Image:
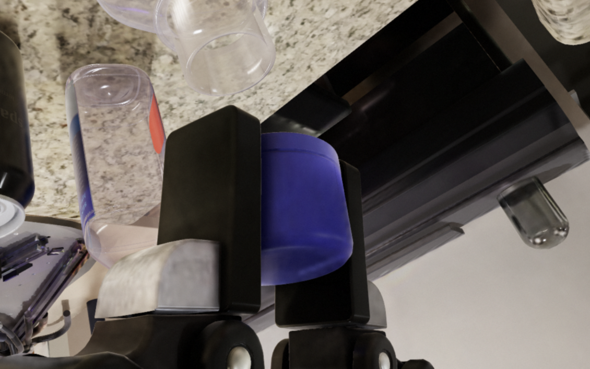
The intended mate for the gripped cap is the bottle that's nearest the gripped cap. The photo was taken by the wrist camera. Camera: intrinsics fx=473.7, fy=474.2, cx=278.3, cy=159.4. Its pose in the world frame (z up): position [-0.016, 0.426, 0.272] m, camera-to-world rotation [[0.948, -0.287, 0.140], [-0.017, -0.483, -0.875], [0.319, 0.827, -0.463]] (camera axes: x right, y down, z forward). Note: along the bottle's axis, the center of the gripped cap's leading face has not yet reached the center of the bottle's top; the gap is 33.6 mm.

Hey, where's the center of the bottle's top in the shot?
[230, 65]

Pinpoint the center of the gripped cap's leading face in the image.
[271, 168]

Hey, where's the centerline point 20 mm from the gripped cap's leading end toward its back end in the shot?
[281, 252]

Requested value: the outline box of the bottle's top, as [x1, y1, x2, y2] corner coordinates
[183, 28, 276, 96]

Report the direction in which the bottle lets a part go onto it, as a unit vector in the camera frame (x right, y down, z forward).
[-0.32, -0.83, 0.46]

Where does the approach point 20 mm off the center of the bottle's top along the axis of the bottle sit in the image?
[253, 125]

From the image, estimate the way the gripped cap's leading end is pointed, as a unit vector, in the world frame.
[0.21, -0.01, -0.98]

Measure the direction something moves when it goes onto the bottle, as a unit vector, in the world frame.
[0.00, 0.00, -1.00]

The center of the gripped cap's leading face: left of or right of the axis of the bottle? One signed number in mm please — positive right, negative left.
0.5

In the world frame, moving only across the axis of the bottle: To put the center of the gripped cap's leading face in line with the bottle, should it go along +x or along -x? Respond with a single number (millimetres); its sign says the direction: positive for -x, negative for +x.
0.3

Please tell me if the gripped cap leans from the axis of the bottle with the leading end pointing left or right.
right

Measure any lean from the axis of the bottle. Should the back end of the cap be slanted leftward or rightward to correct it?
It should be slanted rightward.

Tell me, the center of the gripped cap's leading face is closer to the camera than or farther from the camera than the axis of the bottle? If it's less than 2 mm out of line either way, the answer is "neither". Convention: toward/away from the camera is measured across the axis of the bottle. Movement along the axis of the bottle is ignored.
neither

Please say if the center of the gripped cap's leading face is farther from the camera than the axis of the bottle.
no

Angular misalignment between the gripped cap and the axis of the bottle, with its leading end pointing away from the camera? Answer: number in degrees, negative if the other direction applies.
2
